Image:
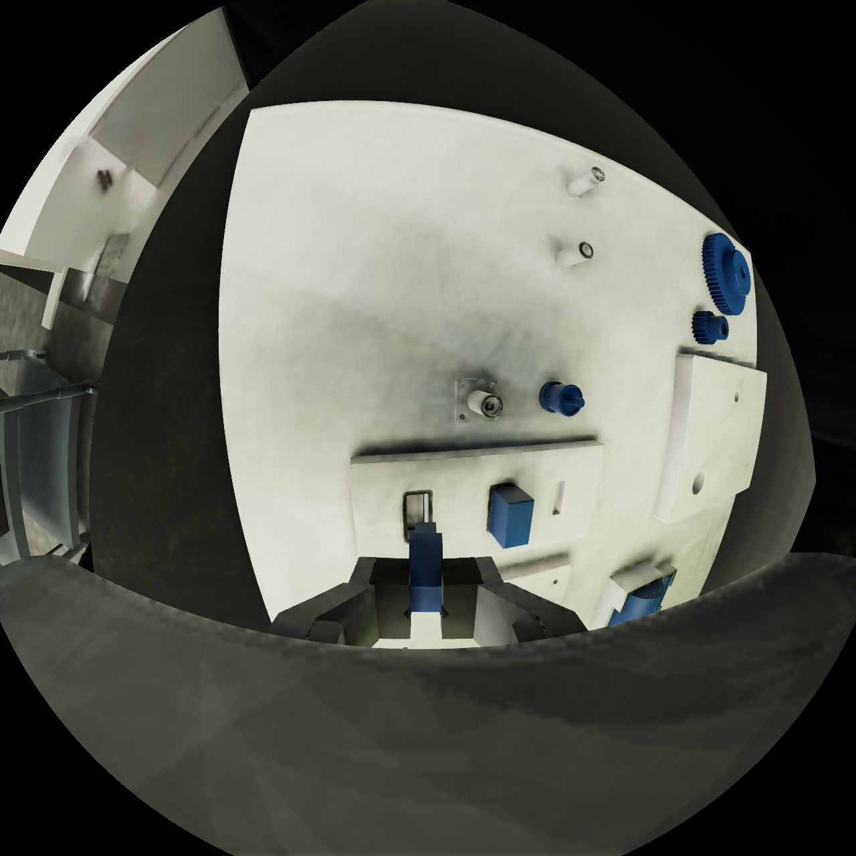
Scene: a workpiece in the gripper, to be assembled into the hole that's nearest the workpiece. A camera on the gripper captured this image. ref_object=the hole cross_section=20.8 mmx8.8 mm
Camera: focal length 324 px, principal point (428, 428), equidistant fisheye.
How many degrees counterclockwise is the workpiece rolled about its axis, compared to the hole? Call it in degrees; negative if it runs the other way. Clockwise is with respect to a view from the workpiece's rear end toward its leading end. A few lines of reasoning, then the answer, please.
Across its leading end, its midline runs from (415, 545) to (435, 545)
Matched to the hole, that would run from (415, 545) to (435, 545)
So it's rolled about 0°
Final answer: 0
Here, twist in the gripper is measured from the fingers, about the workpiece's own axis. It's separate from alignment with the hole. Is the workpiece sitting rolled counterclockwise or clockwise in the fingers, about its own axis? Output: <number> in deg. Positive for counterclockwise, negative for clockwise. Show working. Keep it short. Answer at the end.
Across its leading end, its midline runs from (415, 545) to (435, 545)
Square in the fingers, that would run from (415, 545) to (435, 545)
So it's rolled about 0°
Final answer: 0
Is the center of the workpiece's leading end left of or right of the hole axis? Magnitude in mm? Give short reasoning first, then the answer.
Leading end at (425, 545), hole at (417, 518)
Gap along the axis ≈ 23.0 mm
Pushed straight in, it lands at (413, 514)
Its miss has a component of 2.9 px left
Scale that way ≈ 2.53 px/mm
Offset = 2.9 / 2.53 = 1.1 mm
Final answer: 1.1 mm left
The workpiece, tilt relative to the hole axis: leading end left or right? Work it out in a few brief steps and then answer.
Leading end at (425, 545)
20 mm back along its center line: (425, 584)
If it were straight, that would be at (440, 582)
The difference has a component of 14.2 px left
At about 3.59 px/mm, that's 14.2 / 3.59 = 4.0 mm
Its rear end leans asin(4.0 / 20) = 12° that way, so its leading end points right
Final answer: Right
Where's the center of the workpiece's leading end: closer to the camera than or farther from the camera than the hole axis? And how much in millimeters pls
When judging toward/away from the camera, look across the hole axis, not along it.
2.1 mm closer
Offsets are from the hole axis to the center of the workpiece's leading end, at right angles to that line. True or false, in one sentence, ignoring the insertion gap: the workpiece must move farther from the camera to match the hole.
True, it must move farther from the camera.
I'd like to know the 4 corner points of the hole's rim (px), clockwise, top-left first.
(406, 495), (428, 493), (428, 538), (407, 541)
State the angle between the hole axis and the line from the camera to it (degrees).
30
